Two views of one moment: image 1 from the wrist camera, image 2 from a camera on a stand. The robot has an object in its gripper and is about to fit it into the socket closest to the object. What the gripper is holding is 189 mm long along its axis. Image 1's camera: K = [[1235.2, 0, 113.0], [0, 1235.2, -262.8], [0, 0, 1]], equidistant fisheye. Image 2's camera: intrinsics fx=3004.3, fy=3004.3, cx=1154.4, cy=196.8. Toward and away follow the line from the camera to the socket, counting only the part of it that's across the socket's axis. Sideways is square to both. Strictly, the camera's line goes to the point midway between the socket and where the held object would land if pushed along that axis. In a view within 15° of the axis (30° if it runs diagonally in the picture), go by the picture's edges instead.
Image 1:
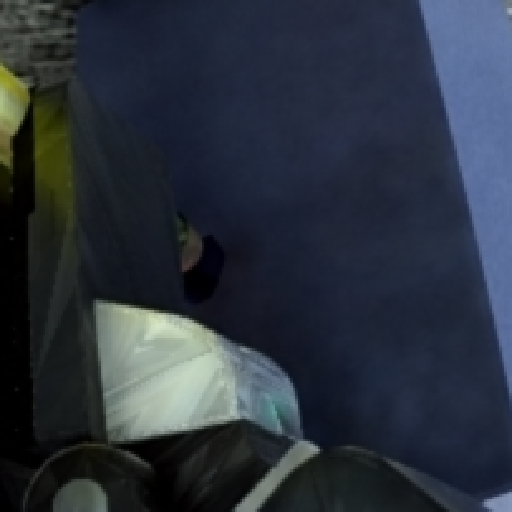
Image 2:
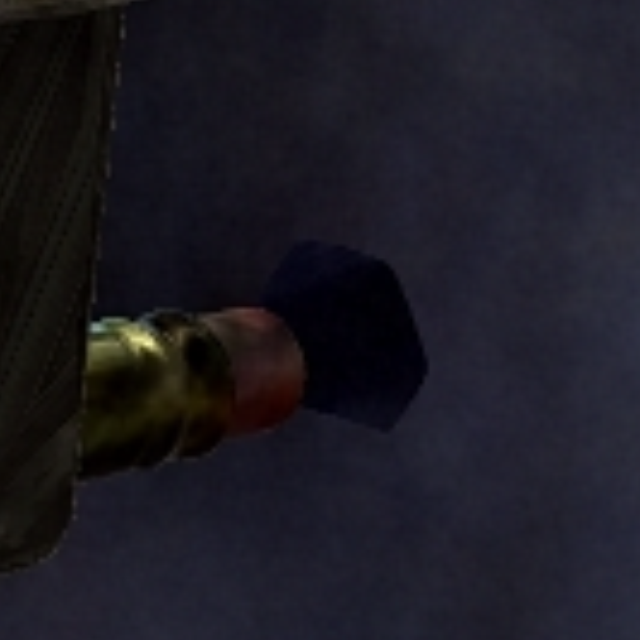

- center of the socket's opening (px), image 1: (191, 269)
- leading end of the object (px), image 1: (182, 251)
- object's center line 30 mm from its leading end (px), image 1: (53, 155)
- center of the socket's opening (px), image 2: (338, 343)
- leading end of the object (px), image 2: (267, 367)
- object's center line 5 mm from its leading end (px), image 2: (189, 383)
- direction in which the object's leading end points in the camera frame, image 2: [0.50, -0.11, 0.86]
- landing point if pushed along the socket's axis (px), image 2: (313, 348)
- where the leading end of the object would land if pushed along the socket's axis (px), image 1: (200, 261)

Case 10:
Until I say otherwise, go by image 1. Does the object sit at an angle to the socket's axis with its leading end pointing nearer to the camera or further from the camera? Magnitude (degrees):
further, 10 degrees

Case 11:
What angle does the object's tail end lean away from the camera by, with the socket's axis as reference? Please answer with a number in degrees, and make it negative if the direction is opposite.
-10
